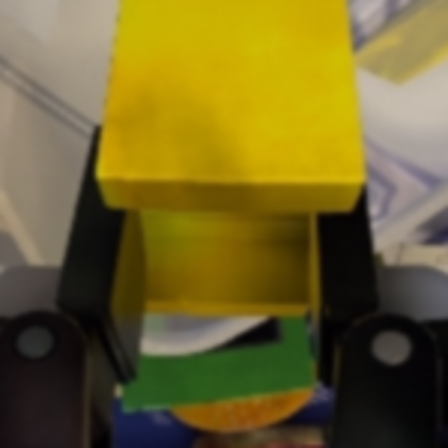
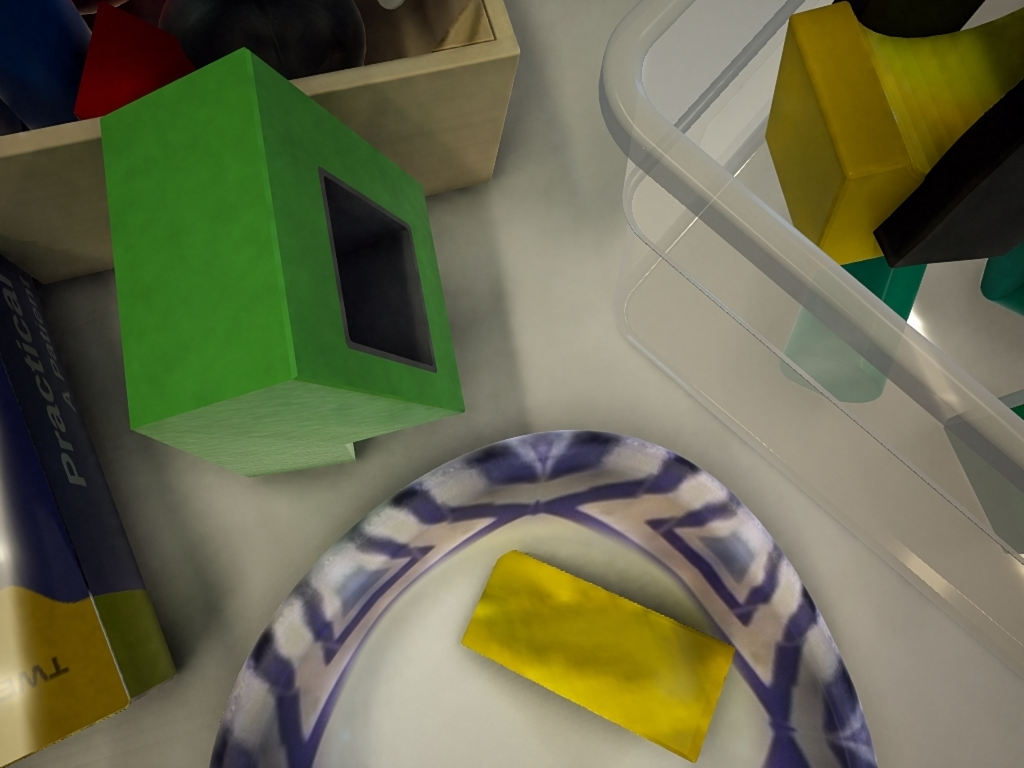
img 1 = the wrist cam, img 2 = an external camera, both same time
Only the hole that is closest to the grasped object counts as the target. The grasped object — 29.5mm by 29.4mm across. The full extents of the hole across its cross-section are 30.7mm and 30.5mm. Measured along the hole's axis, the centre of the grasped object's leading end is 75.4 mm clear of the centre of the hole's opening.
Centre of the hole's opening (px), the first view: [219, 295]
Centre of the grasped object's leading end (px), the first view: [226, 242]
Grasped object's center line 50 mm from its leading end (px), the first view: [231, 106]
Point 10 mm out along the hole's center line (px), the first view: [219, 292]
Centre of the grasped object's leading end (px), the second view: [798, 153]
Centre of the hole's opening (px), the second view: [382, 278]
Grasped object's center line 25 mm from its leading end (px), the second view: [960, 114]
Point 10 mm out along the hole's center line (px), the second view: [429, 262]
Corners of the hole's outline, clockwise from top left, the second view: [323, 174], [408, 229], [433, 366], [350, 341]
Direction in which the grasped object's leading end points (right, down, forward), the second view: [-0.97, 0.20, 0.13]
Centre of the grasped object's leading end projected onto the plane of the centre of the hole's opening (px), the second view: [395, 289]
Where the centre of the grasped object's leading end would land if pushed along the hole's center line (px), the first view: [221, 280]
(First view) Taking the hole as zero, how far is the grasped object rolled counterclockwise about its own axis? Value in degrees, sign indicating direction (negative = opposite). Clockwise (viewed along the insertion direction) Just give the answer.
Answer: -9.0
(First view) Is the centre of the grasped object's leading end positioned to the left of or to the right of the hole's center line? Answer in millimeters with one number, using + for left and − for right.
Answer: -1
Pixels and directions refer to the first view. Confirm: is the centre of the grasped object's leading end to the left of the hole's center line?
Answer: No
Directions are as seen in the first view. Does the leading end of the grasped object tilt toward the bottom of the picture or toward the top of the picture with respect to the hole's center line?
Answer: Down
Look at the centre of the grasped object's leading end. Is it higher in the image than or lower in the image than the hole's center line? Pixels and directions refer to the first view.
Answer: Higher
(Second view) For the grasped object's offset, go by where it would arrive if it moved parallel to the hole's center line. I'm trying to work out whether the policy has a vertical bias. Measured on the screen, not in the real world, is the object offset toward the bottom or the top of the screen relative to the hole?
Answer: Bottom
